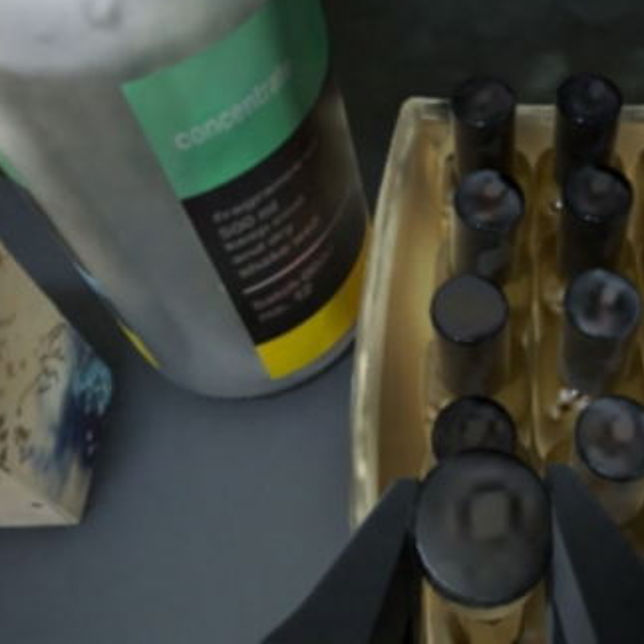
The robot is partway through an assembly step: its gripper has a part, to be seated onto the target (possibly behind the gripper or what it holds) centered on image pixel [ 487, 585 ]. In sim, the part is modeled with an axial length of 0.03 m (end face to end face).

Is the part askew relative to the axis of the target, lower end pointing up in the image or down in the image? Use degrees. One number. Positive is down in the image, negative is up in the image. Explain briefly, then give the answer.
Lower end at (484, 553)
20 mm back along its center line: (483, 534)
If it were straight, that would be at (479, 508)
The difference has a component of 26.0 px down in the image
At about 9.22 px/mm, that's 26.0 / 9.22 = 2.8 mm
Its top leans asin(2.8 / 20) = 8° that way, so its lower end points up in the image
=> -8

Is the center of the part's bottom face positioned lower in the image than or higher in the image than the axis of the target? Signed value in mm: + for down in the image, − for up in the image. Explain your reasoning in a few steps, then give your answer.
Lower end at (484, 553), target at (487, 585)
Gap along the axis ≈ 34.9 mm
Pushed straight on, it lands at (489, 608)
Its miss has a component of 23.2 px down in the image
Scale that way ≈ 6.72 px/mm
Offset = 23.2 / 6.72 = 3.5 mm
=> +3.5

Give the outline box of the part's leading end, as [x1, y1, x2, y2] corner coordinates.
[424, 489, 543, 620]

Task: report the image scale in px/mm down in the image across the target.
6.6

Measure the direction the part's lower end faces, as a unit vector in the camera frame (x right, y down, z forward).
[0.03, 0.51, 0.86]

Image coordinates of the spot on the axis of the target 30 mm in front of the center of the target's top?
(482, 535)

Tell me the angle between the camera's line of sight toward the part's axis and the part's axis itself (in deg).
5 degrees
